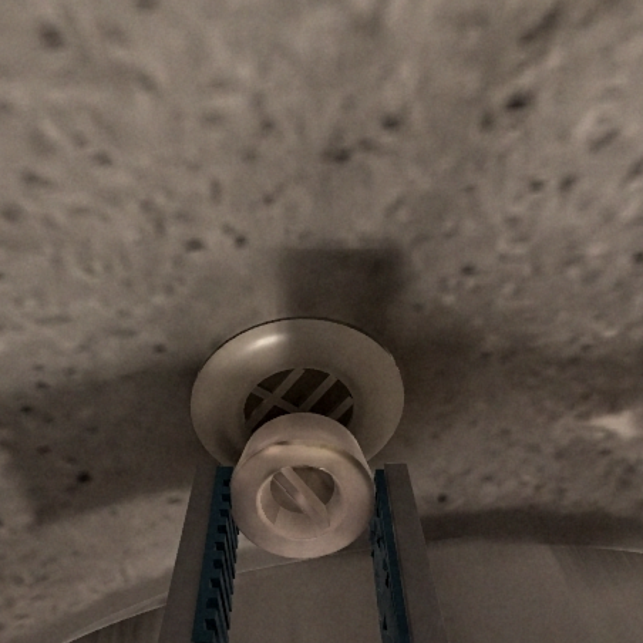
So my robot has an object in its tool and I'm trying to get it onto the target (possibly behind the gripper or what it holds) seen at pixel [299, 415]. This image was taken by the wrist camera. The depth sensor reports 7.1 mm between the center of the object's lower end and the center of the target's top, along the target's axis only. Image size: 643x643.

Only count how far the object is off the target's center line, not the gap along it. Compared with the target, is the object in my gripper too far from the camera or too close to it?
It's too far from the camera.
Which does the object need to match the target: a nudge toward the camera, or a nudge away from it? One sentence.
It needs a nudge toward the camera.
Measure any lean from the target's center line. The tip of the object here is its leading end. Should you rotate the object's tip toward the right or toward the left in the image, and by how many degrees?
Toward the left, 3°
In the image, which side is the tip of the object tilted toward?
Right
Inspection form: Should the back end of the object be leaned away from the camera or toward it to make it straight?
The back end should be leaned 11° away from the camera.
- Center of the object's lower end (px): [302, 462]
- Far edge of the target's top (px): [306, 484]
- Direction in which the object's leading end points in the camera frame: [-0.02, -0.36, 0.93]
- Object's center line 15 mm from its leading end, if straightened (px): [306, 508]
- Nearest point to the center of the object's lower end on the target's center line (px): [301, 433]
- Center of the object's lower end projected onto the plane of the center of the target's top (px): [300, 444]
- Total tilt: 12°
